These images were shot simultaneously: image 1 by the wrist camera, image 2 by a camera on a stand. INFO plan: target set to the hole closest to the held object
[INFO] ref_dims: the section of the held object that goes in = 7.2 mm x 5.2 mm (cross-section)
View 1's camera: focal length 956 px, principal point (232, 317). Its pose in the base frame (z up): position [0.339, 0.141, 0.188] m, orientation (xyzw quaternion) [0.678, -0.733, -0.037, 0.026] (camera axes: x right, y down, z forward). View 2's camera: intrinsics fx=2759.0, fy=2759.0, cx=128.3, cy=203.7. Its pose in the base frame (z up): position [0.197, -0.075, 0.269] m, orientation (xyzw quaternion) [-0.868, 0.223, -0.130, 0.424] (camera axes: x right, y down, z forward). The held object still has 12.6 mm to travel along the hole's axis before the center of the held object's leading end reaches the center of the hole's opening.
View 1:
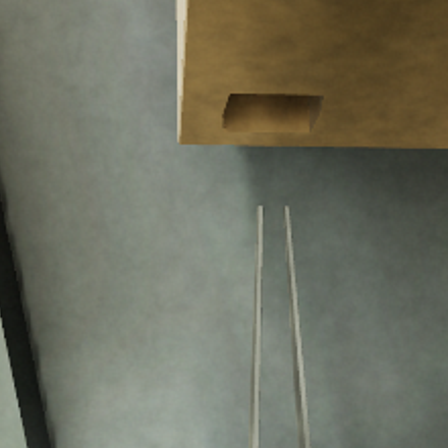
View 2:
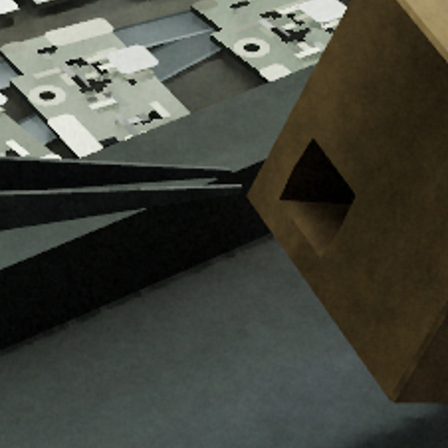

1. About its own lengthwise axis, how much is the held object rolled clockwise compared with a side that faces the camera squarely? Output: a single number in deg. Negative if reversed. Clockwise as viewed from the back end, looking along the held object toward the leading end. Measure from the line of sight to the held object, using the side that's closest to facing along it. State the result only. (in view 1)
+8
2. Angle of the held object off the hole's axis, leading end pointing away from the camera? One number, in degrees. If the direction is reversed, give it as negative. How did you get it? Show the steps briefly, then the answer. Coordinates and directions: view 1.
If it were straight, the held object would be seen about 68° from end-on
It's seen about 75° from end-on
Its back end leans 75 - 68 = 7° away from the camera, so its leading end points toward the camera
Answer: -7
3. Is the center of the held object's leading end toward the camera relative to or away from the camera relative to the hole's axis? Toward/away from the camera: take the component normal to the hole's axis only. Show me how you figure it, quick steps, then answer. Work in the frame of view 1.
View 1: leading end at (273, 206), hole at (271, 114)
View 2: leading end at (235, 180), hole at (316, 197)
Let g be the gap along the axis, d the offset away from view 1's camera, and s the offset to the right in view 1
s ≈ -0.2 mm
In view 1 it looks 10.5 mm out along the axis: 0.89 g + 0.46 d = 10.5
In view 2 it looks -1.4 mm across the axis (down is positive): 0.87 d + 0.49 s = -1.4
Solving: g = 12.6 mm, d = -1.5 mm
Answer: toward
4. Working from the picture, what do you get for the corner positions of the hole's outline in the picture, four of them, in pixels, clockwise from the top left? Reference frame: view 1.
(226, 93), (326, 95), (313, 133), (220, 131)
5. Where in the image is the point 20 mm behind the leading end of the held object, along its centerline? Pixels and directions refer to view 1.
(276, 379)
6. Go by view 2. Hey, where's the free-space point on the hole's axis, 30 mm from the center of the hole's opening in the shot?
(108, 185)
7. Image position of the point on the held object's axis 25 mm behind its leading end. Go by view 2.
(47, 189)
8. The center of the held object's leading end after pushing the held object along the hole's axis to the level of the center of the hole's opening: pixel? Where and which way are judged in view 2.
(320, 185)
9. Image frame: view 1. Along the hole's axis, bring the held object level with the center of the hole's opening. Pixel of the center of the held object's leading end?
(269, 108)
